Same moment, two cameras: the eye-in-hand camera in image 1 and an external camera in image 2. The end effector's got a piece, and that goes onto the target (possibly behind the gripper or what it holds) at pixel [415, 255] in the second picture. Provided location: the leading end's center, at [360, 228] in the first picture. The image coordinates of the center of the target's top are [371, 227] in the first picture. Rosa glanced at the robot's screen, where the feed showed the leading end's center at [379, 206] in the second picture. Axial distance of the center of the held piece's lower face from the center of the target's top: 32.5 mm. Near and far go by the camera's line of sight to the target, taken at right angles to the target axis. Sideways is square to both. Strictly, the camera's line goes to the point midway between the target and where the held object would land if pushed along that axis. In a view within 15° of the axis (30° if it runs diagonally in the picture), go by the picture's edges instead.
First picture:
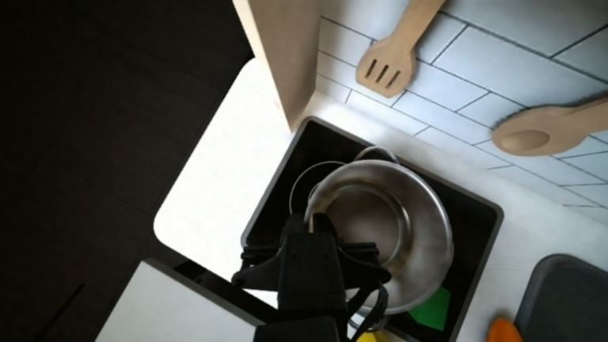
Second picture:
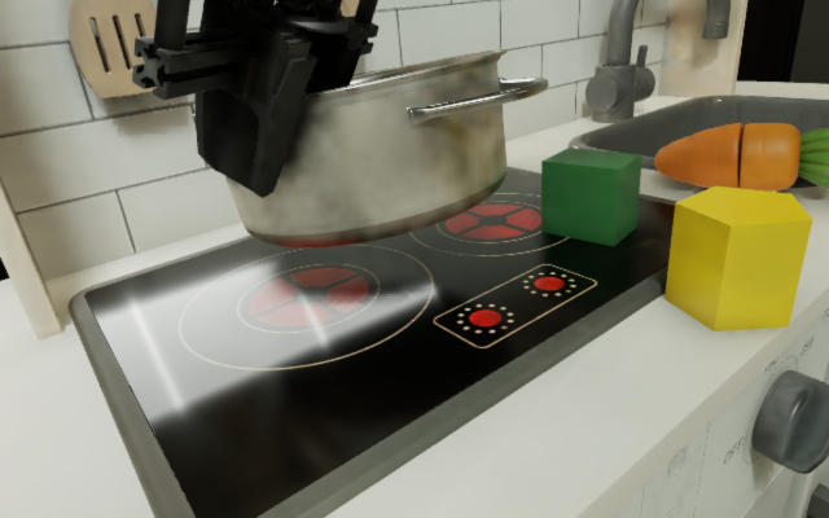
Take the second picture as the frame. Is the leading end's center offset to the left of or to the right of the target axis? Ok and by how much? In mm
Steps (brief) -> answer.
Leading end at [379, 206], target at [415, 255]
Gap along the axis ≈ 32.5 mm
Pushed straight on, it lands at [387, 274]
Its miss has a component of 29.9 px to the left
Scale that way ≈ 2.15 px/mm
Offset = 29.9 / 2.15 = 13.9 mm
Answer: 13.9 mm left

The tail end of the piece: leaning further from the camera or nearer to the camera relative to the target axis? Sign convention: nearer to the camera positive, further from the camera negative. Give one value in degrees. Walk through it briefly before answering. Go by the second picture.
If it were straight, the piece would be seen about 71° from end-on
It's seen about 76° from end-on
Its tail end leans 76 - 71 = 5° further from the camera, so its leading end points nearer to the camera
Answer: -5

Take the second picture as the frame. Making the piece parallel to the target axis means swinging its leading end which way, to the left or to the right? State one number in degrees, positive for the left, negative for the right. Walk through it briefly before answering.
Leading end at [379, 206]
50 mm back along its center line: [352, 86]
If it were straight, that would be at [363, 85]
The difference has a component of 11.9 px to the left
At about 2.56 px/mm, that's 11.9 / 2.56 = 4.6 mm
Its tail end leans asin(4.6 / 50) = 5° that way, so its leading end points to the right
Answer: +5

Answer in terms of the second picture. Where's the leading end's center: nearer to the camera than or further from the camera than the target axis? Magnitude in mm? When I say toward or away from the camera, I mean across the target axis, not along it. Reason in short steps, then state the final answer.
The second picture: leading end at [379, 206], target at [415, 255]
The first picture: leading end at [360, 228], target at [371, 227]
Let g be the gap along the axis, d the offset away from the second picture's camera, and s the offset to the right in the second picture
s ≈ -13.9 mm
In the second picture it looks 22.4 mm out along the axis: 0.91 g + 0.41 d + 0.01 s = 22.4
In the first picture it looks 6.0 mm across the axis (down is positive): -0.82 d + 0.58 s = 6.0
Solving: g = 32.5 mm, d = -17.1 mm
Answer: 17.1 mm nearer
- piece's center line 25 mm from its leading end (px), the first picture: [367, 229]
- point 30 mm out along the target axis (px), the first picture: [379, 231]
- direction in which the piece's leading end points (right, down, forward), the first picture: [0.00, 0.24, 0.97]
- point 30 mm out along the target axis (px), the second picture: [409, 196]
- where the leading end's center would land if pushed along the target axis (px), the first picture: [353, 223]

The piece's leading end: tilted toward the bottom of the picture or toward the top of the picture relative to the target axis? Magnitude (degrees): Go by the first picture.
7° down

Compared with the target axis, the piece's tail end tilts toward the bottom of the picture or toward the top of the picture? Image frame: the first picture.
up
